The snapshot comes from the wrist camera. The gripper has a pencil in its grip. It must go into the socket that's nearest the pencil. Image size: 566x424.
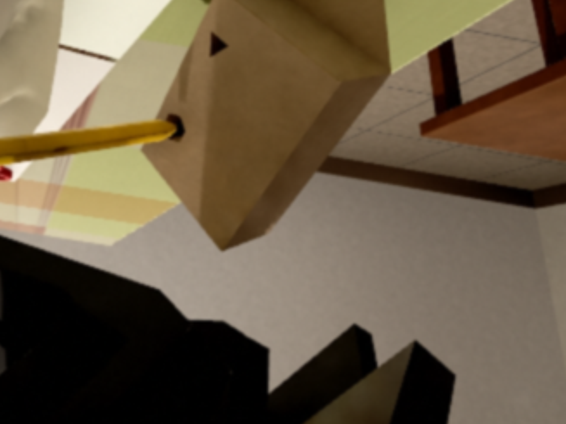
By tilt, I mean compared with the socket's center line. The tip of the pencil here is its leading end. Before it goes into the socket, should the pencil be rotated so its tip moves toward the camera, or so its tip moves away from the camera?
It should be rotated so its tip moves toward the camera.
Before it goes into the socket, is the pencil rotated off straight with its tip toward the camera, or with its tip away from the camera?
It's rotated with its tip away from the camera.
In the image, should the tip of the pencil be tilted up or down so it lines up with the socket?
up
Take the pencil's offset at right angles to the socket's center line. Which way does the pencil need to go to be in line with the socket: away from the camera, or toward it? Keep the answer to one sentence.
It needs to go away from the camera.
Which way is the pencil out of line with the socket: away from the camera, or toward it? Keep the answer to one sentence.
It is out of line toward the camera.
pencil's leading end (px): (174,127)
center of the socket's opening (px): (174,127)
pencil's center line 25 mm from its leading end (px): (126,134)
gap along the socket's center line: 0.0019 m
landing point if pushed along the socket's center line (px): (177,127)
